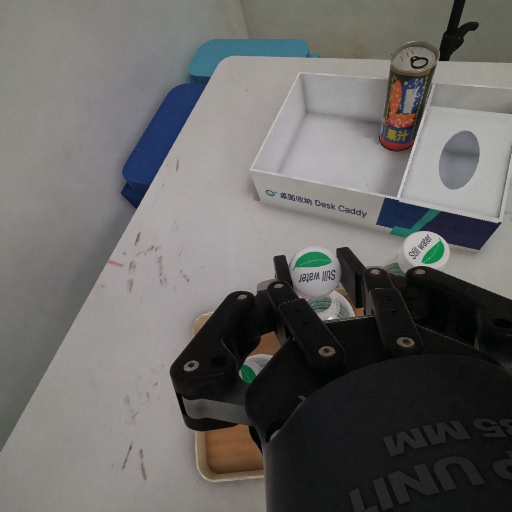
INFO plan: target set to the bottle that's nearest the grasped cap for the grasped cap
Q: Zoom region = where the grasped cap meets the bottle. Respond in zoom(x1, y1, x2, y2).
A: zoom(270, 220, 390, 340)
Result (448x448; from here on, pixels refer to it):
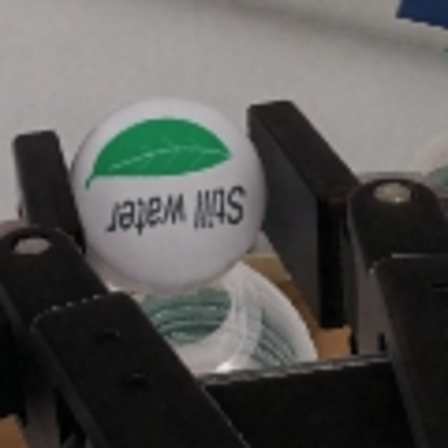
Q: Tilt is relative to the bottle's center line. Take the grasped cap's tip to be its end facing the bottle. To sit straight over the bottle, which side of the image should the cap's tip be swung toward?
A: Right
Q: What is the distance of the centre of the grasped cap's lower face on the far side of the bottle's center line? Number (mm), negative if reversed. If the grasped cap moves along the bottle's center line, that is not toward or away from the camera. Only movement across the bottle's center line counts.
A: 4
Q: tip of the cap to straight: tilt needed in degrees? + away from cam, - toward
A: -14°
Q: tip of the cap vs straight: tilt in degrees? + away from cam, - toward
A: +14°
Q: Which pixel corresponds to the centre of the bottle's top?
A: (176, 290)
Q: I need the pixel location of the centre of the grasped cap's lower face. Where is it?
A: (157, 204)
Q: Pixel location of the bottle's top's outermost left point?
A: (111, 301)
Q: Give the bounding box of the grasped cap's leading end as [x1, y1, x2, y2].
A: [62, 111, 254, 299]
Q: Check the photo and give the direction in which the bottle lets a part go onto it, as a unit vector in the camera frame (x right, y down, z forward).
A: [0.22, 0.42, 0.88]
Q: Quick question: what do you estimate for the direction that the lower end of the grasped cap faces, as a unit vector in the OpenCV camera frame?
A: [0.06, 0.21, 0.98]
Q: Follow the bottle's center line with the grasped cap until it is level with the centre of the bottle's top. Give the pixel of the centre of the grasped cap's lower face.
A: (170, 270)
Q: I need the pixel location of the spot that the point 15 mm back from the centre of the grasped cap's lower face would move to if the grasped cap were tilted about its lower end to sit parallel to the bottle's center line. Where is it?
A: (151, 169)
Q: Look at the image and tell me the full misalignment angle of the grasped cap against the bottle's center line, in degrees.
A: 16°
